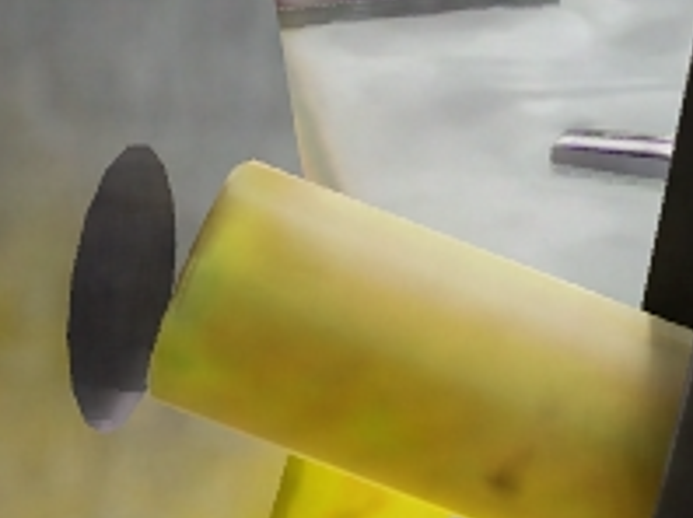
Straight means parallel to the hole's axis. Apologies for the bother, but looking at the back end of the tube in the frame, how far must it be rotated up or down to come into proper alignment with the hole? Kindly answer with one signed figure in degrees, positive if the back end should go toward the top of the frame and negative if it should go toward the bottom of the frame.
+14°
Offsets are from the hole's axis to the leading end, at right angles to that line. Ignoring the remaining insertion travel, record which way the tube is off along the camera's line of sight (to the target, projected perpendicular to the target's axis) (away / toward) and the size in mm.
Away, 1.7 mm
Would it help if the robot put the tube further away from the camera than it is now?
No
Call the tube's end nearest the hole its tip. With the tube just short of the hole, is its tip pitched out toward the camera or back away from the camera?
Out toward the camera
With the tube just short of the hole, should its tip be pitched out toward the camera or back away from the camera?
Back away from the camera
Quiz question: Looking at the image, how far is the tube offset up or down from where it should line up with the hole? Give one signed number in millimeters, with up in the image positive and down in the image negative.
+1.3 mm
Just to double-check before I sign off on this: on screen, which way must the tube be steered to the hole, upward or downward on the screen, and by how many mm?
Downward, 1.3 mm
